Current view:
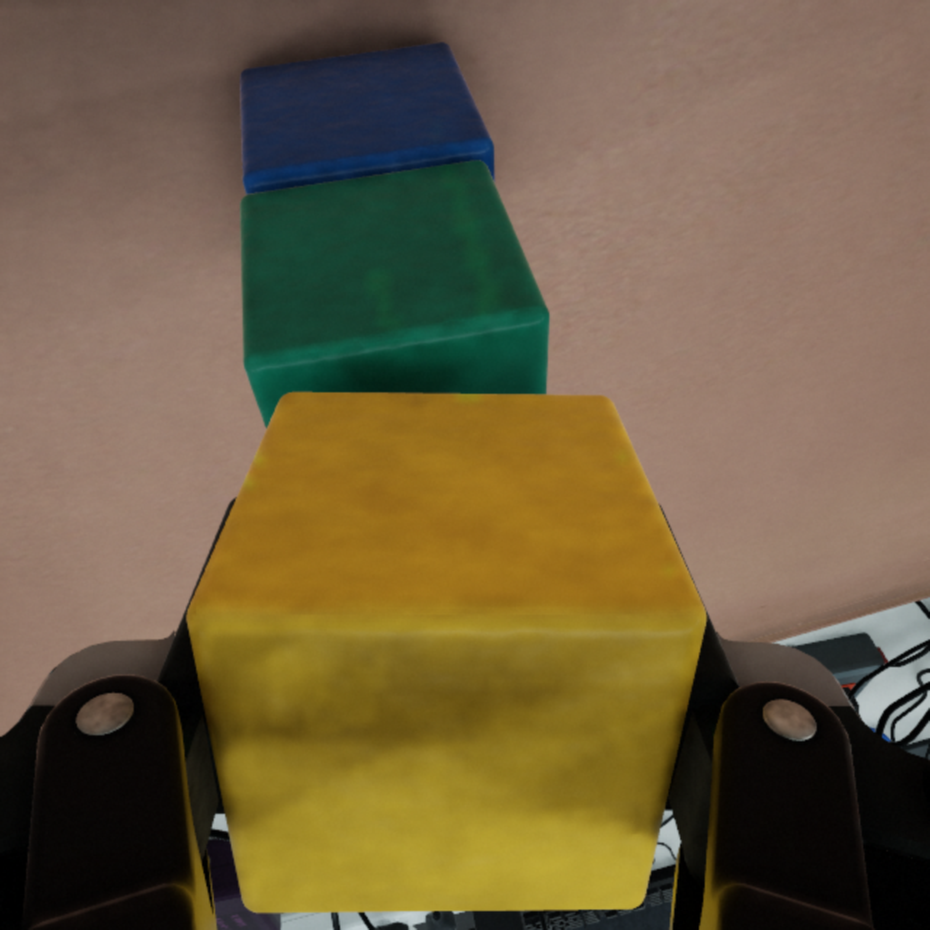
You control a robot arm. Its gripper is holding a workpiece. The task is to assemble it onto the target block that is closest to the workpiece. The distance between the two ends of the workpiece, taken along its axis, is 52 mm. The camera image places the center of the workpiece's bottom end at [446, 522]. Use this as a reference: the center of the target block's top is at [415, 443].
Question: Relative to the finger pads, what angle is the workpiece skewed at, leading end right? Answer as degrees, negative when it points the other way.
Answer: 0
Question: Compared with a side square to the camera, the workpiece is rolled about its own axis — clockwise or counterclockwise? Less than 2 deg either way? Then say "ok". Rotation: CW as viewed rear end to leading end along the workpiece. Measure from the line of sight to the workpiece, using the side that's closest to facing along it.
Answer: ok
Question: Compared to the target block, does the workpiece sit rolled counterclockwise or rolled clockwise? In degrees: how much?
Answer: clockwise, 6 deg
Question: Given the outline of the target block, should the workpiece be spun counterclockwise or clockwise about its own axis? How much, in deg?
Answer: counterclockwise, 6 deg
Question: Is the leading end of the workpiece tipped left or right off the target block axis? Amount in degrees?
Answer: right, 7 deg
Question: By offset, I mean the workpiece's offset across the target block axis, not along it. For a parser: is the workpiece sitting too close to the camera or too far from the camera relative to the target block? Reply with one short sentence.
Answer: It is too far from the camera.
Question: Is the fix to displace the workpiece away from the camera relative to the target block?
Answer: No
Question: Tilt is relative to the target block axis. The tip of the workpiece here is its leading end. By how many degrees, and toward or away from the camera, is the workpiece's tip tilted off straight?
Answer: 21 degrees, away from the camera.
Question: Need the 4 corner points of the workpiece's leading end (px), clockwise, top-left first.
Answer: [280, 387], [612, 391], [582, 633], [305, 633]
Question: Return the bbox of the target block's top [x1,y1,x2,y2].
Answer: [242, 313, 552, 546]
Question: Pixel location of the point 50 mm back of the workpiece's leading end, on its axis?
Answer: [446, 772]
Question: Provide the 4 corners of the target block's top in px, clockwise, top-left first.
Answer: [242, 365], [552, 313], [543, 501], [307, 546]
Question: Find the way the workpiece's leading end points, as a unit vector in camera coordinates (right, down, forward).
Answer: [-0.02, -0.49, 0.87]
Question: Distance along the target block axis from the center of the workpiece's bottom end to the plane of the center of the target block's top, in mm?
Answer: 18 mm
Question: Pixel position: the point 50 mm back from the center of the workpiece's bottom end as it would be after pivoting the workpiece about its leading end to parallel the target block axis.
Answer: [518, 837]
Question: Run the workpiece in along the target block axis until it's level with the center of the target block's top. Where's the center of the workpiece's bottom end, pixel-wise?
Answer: [428, 444]
